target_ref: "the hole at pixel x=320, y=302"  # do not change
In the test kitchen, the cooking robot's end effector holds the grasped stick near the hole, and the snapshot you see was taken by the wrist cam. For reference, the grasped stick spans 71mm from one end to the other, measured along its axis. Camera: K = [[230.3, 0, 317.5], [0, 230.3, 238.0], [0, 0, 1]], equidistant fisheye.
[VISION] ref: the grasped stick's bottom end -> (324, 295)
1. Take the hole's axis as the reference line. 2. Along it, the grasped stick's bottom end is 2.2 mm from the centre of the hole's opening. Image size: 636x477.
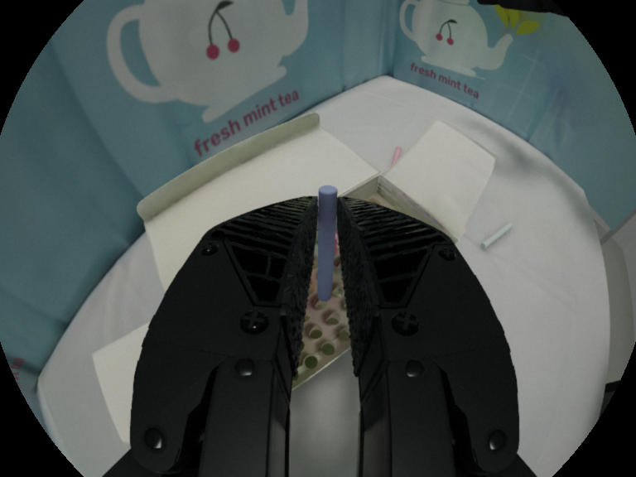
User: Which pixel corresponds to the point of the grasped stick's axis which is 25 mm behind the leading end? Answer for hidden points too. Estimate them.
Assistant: (325, 267)
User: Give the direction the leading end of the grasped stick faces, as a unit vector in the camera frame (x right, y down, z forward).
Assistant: [0.00, 0.78, 0.62]
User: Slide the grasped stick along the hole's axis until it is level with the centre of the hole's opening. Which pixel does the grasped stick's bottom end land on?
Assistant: (324, 296)
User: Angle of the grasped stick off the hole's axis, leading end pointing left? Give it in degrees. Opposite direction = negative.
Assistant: 1
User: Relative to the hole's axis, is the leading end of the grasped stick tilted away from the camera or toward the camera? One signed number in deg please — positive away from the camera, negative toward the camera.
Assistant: -19
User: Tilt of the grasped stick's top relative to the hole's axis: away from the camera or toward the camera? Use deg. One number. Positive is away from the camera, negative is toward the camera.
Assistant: 19
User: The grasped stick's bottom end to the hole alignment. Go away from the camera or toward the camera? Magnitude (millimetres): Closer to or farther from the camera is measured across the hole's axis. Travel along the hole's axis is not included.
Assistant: 4 mm toward
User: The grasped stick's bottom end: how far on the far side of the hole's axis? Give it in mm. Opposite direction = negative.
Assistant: 4
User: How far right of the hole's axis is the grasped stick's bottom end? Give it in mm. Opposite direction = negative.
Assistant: 2
